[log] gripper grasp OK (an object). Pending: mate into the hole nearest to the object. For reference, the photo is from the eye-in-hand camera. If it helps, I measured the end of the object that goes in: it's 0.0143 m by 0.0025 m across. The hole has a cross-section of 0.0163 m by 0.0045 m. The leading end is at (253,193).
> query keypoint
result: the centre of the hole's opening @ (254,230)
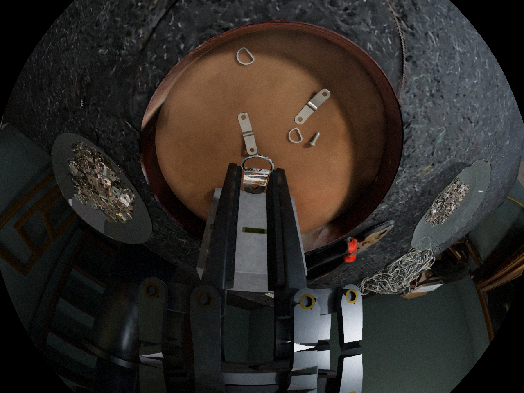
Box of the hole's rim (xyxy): [244, 227, 264, 233]
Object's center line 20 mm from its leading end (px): (256,169)
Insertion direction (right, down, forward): [-0.14, 0.74, 0.65]
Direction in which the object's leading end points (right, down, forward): [-0.14, 0.66, 0.74]
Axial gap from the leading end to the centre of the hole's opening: 41.8 mm
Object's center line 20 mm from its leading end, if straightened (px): (257,167)
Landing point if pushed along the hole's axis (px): (247,233)
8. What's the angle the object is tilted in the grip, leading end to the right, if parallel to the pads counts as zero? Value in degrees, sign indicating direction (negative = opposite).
+1
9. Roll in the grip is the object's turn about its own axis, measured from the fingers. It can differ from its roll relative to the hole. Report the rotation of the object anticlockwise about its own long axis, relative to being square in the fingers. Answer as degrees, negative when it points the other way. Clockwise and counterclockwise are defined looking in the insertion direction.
-2
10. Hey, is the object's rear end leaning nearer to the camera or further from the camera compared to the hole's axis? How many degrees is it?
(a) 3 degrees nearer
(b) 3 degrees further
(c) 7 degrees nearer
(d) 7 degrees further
c
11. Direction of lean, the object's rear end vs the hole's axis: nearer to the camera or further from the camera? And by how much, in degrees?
7 degrees nearer
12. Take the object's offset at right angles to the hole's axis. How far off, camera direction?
3.9 mm too close to the camera.
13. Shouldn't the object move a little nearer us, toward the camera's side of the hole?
No
